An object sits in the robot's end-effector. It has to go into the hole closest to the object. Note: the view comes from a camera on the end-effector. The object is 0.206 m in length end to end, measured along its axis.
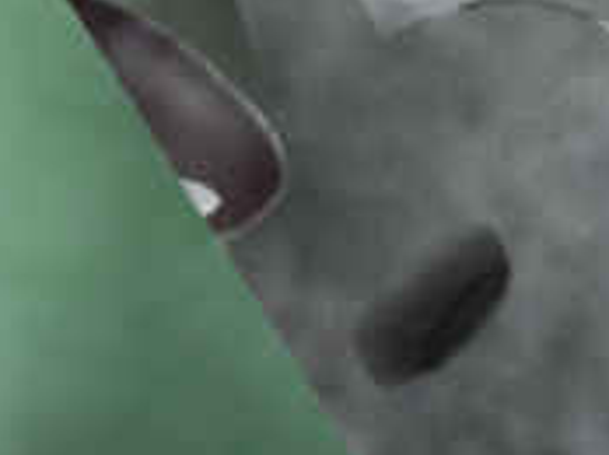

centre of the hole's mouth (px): [429, 305]
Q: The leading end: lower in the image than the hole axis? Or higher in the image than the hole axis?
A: higher
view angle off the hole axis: 41 deg
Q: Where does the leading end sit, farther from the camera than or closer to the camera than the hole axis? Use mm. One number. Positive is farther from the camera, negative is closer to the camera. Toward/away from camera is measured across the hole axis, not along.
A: +4
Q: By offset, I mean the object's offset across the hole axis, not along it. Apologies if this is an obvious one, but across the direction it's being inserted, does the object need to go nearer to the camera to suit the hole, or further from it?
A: nearer
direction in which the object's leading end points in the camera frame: [0.74, 0.32, 0.59]
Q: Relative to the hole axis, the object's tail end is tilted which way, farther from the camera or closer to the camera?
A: farther
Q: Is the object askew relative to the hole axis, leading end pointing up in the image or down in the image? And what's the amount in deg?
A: down, 2 deg
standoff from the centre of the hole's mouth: 20 mm
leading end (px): [262, 196]
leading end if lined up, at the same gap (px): [277, 256]
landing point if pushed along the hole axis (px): [412, 250]
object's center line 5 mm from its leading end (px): [217, 178]
